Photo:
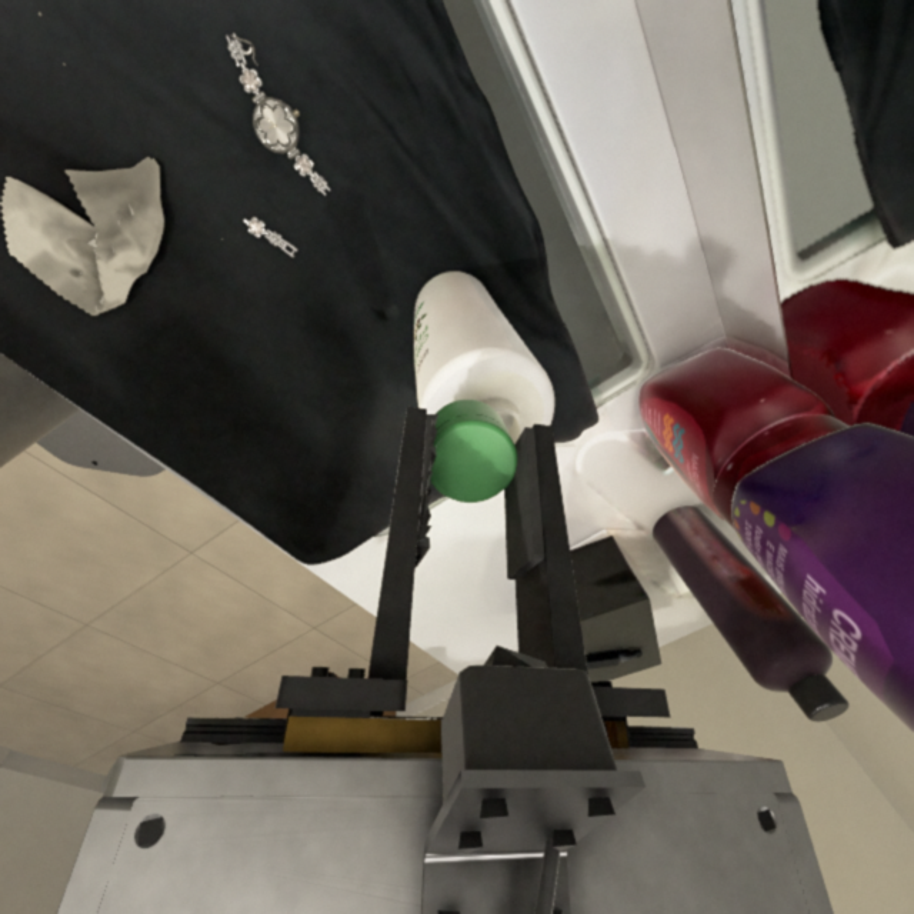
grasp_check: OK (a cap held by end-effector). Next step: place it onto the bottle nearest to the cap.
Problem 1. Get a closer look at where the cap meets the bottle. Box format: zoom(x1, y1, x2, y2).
zoom(360, 320, 560, 520)
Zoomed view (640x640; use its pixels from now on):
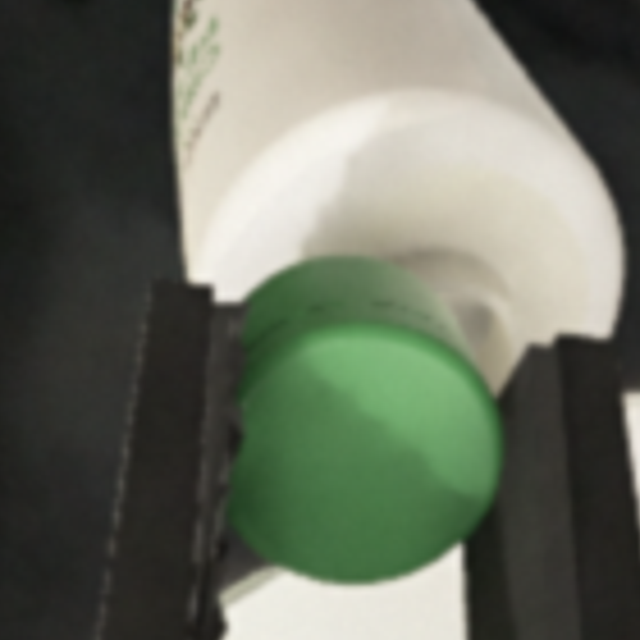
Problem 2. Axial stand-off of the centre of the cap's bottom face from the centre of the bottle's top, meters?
0.017 m
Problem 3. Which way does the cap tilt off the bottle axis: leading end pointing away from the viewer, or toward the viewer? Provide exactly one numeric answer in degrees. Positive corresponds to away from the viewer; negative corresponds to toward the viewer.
9
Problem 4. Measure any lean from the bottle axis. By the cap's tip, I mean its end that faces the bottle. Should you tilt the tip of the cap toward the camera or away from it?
toward
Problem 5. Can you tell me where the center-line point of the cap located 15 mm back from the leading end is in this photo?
[351, 425]
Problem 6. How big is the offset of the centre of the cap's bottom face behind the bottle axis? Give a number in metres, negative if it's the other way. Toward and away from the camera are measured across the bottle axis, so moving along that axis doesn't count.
-0.013
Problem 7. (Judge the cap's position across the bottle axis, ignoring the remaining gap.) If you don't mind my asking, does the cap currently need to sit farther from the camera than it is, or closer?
farther
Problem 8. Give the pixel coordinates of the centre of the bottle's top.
[435, 363]
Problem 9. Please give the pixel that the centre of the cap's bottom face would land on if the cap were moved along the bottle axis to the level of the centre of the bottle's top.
[322, 313]
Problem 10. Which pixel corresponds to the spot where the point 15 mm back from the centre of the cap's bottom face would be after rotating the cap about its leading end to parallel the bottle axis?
[356, 441]
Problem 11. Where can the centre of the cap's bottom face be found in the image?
[339, 376]
